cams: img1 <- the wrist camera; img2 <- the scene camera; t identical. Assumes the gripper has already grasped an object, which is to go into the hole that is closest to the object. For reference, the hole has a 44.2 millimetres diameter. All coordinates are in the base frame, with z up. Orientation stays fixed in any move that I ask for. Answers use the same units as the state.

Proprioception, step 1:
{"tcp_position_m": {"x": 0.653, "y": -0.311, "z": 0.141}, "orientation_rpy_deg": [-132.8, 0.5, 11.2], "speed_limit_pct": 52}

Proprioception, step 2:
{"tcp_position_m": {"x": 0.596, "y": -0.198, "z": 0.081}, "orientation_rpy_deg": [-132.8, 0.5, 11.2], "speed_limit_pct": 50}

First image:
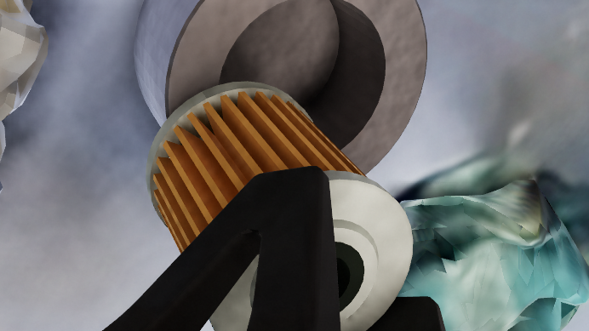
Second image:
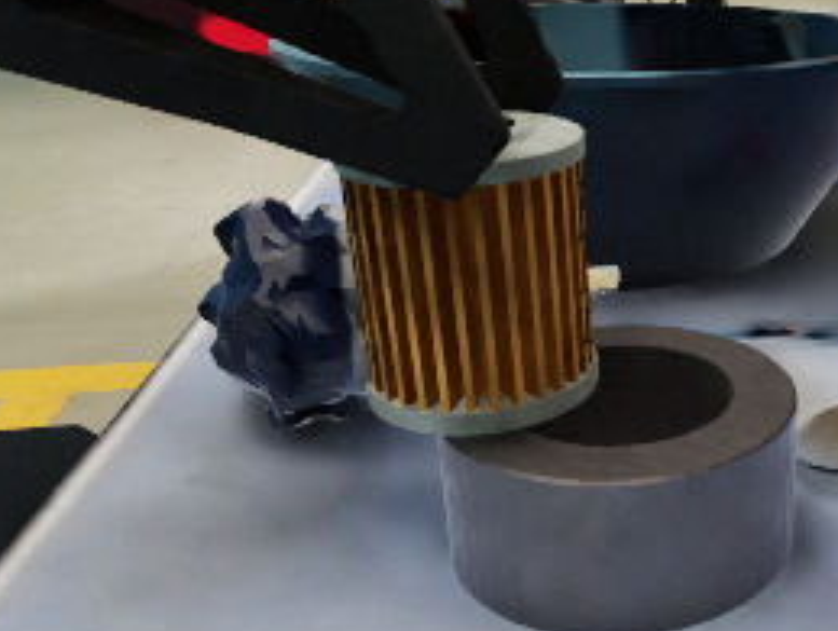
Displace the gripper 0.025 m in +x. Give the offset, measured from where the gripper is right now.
{"x": 0.025, "y": 0.000, "z": 0.000}

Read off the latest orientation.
[-132.8, 0.5, 11.2]

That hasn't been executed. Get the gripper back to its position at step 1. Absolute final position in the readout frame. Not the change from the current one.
{"x": 0.653, "y": -0.311, "z": 0.141}

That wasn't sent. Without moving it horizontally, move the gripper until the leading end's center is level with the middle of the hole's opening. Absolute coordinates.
{"x": 0.596, "y": -0.198, "z": 0.079}
